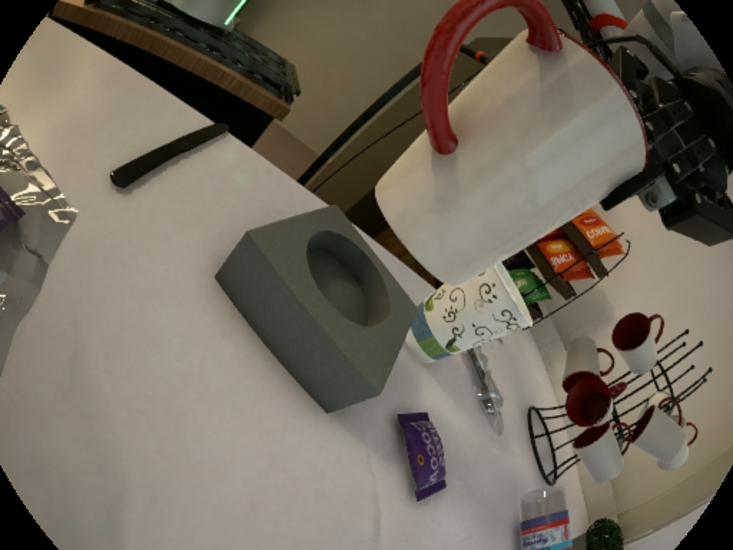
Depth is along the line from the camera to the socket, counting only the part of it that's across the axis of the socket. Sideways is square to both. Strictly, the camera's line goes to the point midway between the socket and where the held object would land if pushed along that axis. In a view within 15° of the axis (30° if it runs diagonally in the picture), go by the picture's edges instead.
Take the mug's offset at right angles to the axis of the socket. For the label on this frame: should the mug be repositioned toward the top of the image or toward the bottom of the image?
Top
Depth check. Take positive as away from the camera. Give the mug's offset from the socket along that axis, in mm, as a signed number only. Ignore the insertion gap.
-11.6
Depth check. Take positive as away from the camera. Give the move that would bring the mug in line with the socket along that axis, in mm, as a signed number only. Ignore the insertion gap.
+11.6
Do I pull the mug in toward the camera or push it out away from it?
Push it out away from the camera, 11.6 mm.
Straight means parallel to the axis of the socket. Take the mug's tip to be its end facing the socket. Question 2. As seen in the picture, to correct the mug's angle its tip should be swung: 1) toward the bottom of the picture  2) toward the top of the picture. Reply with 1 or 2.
2
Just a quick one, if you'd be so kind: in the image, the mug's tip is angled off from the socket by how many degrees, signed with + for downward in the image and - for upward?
+2°
